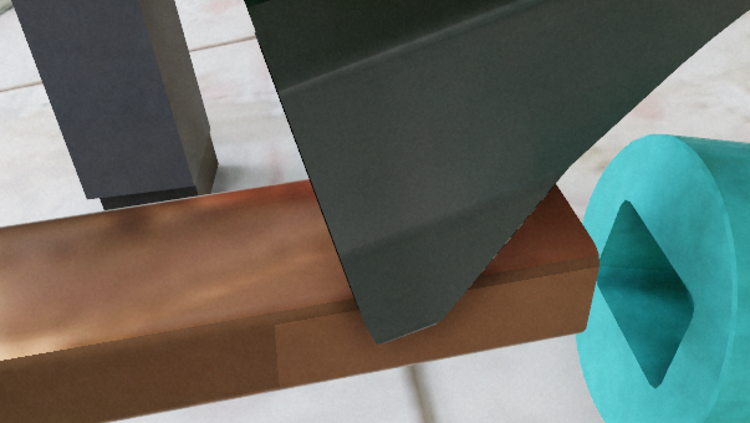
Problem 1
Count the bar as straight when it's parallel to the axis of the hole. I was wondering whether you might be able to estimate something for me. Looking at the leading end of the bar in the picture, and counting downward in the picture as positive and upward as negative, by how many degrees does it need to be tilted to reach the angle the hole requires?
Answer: +13°
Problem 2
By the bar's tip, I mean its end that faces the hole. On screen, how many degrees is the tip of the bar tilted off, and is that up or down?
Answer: 13°, up
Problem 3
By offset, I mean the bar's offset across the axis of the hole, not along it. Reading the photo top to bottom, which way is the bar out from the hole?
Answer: Toward the top
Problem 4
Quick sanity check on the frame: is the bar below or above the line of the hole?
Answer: Above
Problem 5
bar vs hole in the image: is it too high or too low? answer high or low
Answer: high
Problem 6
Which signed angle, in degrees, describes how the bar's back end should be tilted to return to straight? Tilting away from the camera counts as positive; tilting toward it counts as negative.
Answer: -2°
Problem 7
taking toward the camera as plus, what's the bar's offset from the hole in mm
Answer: +4.1 mm
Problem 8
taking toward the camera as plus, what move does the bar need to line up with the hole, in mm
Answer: -4.1 mm
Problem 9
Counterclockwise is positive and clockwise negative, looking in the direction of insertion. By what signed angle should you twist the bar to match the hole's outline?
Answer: +4°
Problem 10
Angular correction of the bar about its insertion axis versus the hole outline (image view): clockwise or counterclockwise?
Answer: counterclockwise
